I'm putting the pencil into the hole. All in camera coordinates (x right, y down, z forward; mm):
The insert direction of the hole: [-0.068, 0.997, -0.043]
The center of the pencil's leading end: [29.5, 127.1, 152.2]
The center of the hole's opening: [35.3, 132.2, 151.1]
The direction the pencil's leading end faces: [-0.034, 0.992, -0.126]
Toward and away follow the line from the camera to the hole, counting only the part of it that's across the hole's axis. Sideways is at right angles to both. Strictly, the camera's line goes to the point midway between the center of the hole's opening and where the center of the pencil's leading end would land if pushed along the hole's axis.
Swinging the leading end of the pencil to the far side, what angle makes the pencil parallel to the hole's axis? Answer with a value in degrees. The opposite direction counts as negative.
4
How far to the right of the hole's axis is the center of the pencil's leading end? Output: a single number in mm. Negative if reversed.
-6.2
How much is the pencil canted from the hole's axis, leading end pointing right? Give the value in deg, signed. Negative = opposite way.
3
